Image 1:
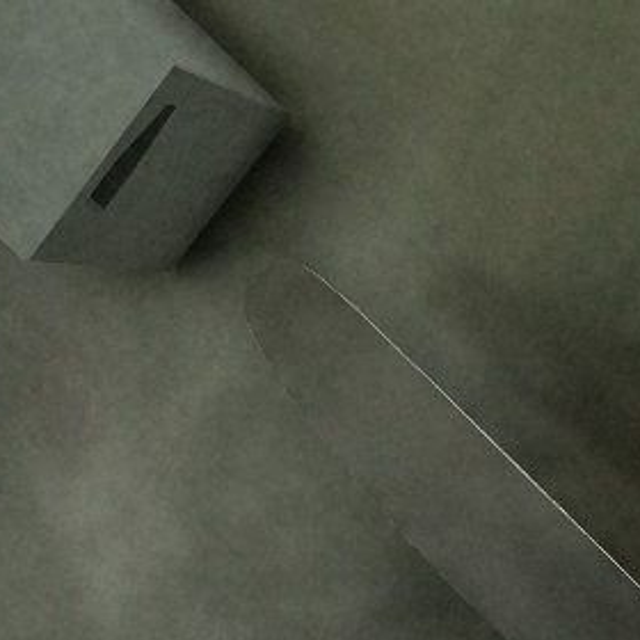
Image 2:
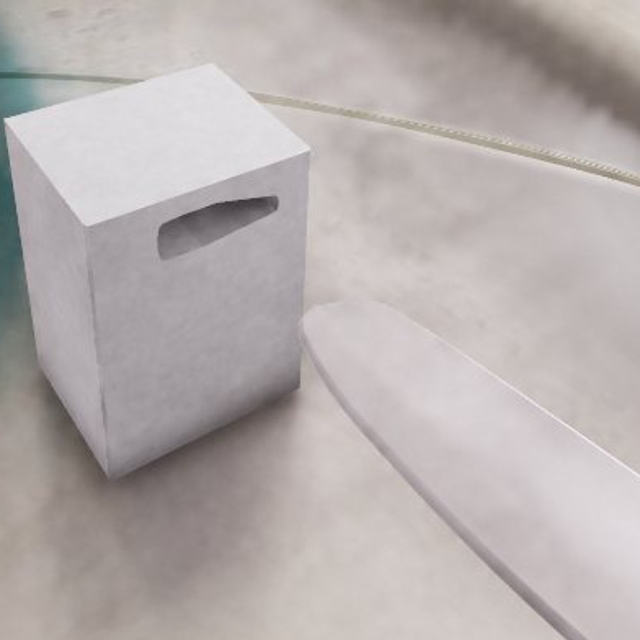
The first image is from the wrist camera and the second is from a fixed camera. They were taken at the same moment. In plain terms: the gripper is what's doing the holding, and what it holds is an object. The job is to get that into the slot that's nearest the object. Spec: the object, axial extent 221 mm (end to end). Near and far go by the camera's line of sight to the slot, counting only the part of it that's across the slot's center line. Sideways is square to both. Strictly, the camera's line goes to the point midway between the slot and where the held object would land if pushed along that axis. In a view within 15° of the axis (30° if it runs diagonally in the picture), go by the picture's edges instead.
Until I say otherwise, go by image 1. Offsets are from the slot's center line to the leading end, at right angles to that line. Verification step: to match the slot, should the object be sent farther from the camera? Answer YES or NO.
YES

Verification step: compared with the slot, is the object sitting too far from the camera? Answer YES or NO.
NO

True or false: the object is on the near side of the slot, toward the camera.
True

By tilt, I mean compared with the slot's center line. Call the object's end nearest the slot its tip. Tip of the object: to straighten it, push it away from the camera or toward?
Toward

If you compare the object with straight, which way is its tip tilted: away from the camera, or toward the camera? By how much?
Away from the camera, 10.8 degrees

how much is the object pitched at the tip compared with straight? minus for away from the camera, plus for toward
-10.8°
